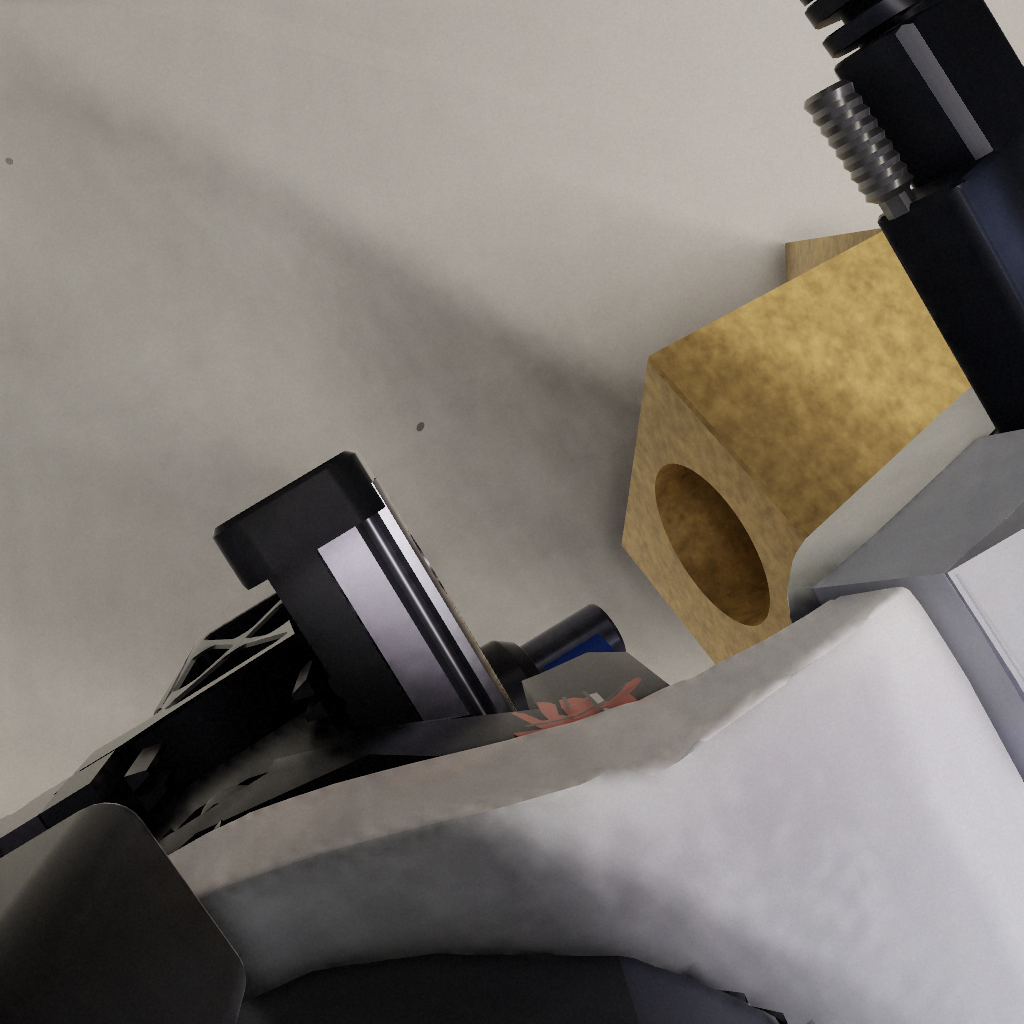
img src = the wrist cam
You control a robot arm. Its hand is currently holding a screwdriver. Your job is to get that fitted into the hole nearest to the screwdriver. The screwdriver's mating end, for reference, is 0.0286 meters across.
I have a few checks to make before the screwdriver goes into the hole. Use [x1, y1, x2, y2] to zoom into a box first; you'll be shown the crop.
[520, 340, 890, 710]
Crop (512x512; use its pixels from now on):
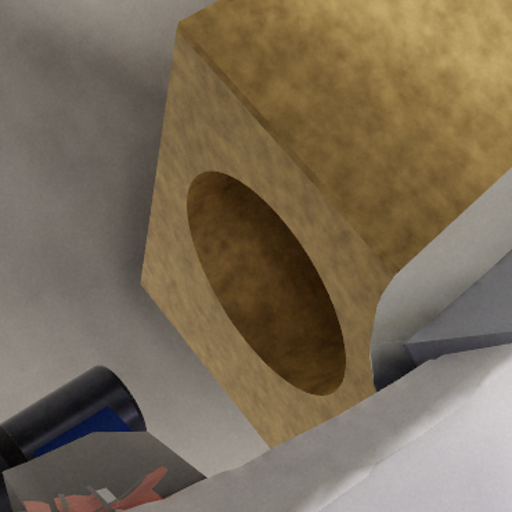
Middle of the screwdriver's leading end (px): (121, 401)
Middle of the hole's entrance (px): (262, 284)
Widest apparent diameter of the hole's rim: 256 px
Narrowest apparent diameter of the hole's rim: 99 px
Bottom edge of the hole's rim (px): (331, 394)
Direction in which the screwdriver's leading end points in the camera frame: [0.84, -0.48, 0.27]
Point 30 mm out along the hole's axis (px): (53, 409)
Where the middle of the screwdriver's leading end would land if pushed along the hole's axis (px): (281, 304)

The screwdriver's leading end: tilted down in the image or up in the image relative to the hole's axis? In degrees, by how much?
1 deg up

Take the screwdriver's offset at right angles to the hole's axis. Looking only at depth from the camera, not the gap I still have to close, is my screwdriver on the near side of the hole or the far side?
It's on the near side.

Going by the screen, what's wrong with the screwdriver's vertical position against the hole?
It's low

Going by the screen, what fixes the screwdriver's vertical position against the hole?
Bring it higher
